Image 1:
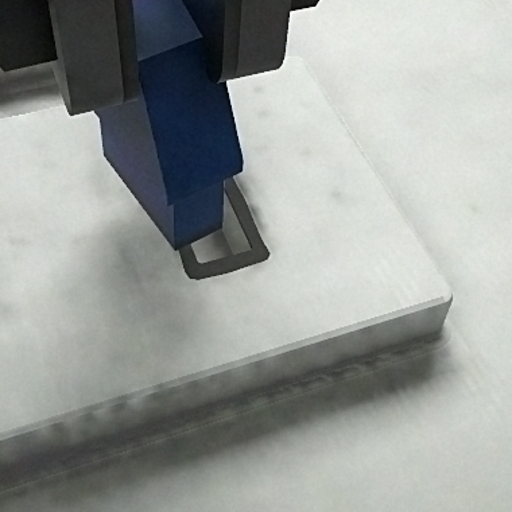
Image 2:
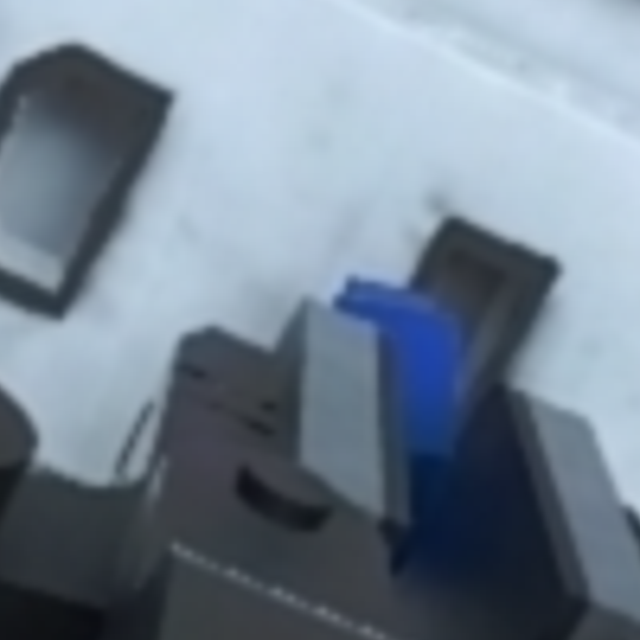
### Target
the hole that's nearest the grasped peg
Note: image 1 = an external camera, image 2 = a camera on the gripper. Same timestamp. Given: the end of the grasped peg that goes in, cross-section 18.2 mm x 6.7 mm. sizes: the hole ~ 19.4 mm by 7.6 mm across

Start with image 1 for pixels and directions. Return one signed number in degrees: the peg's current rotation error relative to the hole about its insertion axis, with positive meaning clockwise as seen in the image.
-13

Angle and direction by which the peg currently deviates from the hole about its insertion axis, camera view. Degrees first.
13° counterclockwise

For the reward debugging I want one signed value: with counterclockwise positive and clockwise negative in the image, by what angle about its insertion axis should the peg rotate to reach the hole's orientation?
-13°

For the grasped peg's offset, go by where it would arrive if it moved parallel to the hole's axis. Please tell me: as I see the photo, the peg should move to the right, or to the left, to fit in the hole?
To the right

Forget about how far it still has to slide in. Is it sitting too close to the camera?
Yes
